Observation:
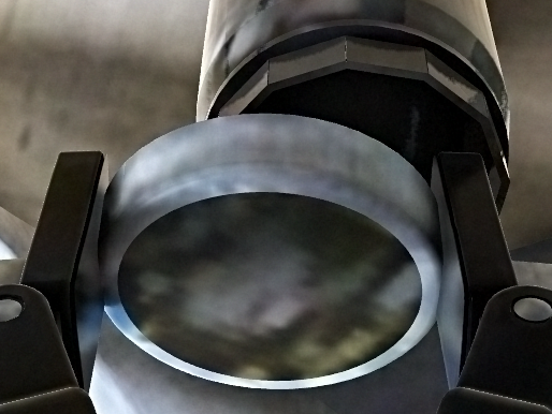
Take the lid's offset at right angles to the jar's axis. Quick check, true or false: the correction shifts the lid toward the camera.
True

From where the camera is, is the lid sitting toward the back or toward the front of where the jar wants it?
back

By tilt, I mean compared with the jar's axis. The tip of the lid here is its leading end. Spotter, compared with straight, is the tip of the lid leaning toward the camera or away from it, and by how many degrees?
Toward the camera, 12°

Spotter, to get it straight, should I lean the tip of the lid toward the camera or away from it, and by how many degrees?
Away from the camera, 12°

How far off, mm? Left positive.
13.7 mm

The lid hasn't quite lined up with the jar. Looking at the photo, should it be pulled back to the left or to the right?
It should be pulled back to the right.

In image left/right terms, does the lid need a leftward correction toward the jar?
No
